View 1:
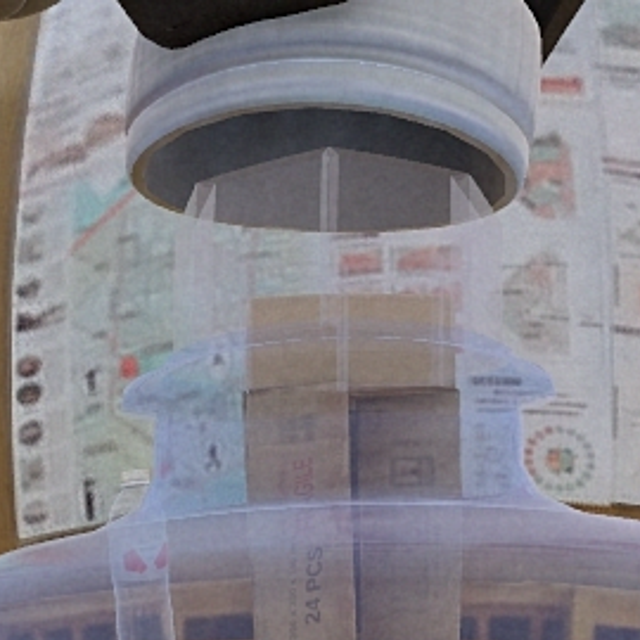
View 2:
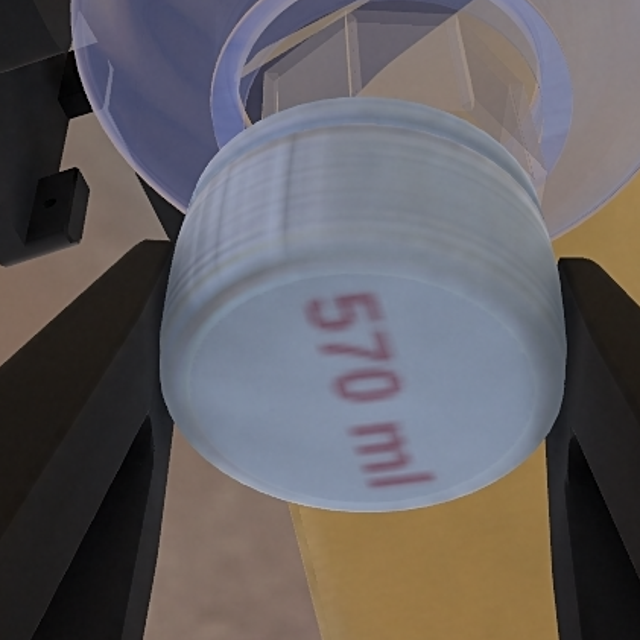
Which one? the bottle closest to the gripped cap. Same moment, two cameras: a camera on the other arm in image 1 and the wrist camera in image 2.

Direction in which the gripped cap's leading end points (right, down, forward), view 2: [0.04, -0.58, 0.82]
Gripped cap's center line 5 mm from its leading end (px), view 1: (328, 134)

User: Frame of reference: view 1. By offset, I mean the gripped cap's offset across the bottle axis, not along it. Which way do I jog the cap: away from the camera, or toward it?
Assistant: away

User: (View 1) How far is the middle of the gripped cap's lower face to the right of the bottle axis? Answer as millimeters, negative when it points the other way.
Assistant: -1.1

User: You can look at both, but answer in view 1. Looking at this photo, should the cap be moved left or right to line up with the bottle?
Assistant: It should be moved right.
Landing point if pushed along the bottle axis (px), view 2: (363, 215)
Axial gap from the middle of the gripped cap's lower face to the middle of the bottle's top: 2.6 mm
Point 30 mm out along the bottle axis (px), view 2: (426, 468)
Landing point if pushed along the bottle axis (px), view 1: (324, 204)
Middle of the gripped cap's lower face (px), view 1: (324, 180)
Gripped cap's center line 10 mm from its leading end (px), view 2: (362, 315)
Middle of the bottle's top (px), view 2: (400, 213)
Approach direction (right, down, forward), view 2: [-0.02, -0.50, 0.86]

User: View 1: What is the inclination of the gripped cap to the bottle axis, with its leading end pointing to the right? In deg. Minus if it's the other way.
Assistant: -4

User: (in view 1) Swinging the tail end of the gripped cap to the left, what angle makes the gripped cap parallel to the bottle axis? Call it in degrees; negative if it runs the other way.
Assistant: +4
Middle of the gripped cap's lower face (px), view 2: (364, 232)
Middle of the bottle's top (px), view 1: (337, 218)

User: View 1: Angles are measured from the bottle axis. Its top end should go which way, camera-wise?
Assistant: Away from the camera.

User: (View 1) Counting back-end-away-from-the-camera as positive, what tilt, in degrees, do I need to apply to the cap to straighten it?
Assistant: 5 degrees

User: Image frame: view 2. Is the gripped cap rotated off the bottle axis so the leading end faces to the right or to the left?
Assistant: Right

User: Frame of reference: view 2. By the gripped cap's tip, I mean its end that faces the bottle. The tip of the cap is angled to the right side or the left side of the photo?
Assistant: It is angled to the right side.
